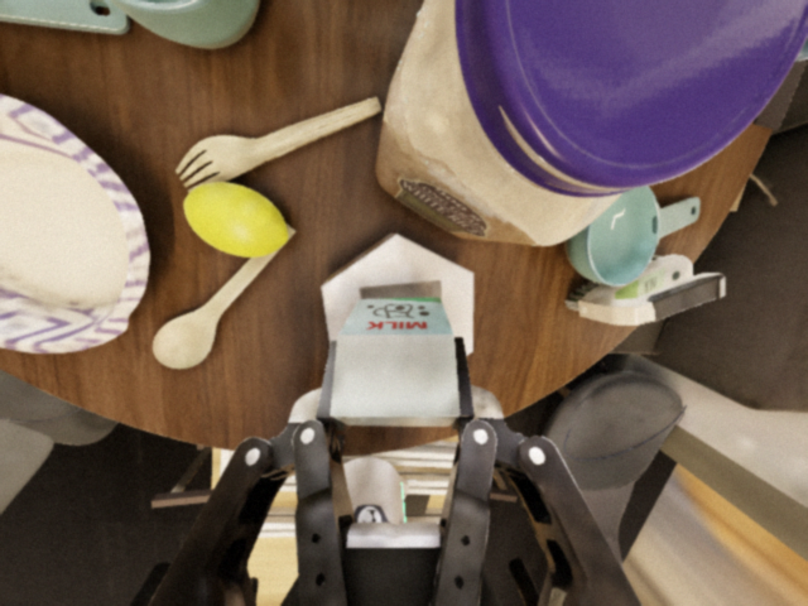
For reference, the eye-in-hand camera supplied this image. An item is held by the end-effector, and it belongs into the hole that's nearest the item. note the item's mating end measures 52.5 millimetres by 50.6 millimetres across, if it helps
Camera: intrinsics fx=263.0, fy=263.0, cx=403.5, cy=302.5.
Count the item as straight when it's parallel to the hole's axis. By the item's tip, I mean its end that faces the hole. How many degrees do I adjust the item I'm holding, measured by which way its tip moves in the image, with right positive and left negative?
-10.4°

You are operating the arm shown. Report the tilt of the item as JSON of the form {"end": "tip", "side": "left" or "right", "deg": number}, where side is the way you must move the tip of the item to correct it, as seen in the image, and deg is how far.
{"end": "tip", "side": "left", "deg": 10.4}

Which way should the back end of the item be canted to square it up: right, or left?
It should be canted right.

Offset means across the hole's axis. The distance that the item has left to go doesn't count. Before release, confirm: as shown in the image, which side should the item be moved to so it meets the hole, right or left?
Right

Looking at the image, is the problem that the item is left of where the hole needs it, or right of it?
It's left of it.
